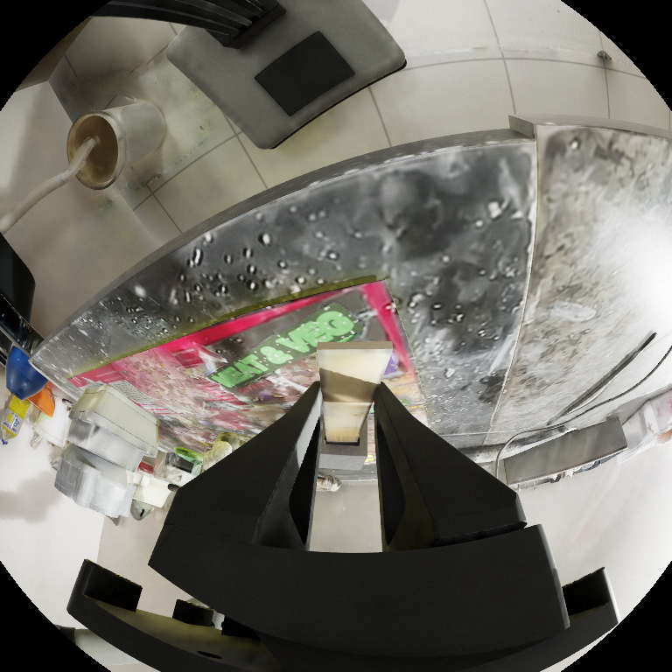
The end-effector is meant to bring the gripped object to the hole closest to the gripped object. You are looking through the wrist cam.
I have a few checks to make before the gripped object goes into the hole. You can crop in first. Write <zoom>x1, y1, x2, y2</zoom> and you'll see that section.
<zoom>290, 370, 390, 470</zoom>
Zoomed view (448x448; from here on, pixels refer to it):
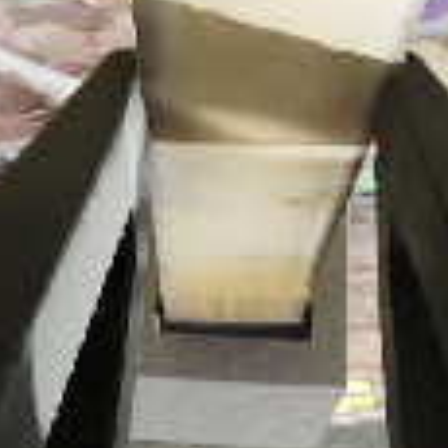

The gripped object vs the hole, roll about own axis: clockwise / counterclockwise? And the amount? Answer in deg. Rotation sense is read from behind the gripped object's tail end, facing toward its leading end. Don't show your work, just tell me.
counterclockwise, 3 deg

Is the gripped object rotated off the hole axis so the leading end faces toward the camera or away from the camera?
away

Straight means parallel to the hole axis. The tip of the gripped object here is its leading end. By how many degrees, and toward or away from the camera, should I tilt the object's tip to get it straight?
6 degrees, toward the camera.

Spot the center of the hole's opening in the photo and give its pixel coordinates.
[233, 317]

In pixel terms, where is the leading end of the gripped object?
[232, 312]

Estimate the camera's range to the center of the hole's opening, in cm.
20.6 cm

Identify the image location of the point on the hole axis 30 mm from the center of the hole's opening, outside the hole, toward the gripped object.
[243, 253]

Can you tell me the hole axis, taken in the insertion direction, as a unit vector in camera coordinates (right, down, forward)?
[-0.03, 0.63, 0.77]

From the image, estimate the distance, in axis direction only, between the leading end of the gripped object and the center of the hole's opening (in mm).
2.5 mm

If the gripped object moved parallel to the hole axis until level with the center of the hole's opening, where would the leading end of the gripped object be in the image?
[231, 317]
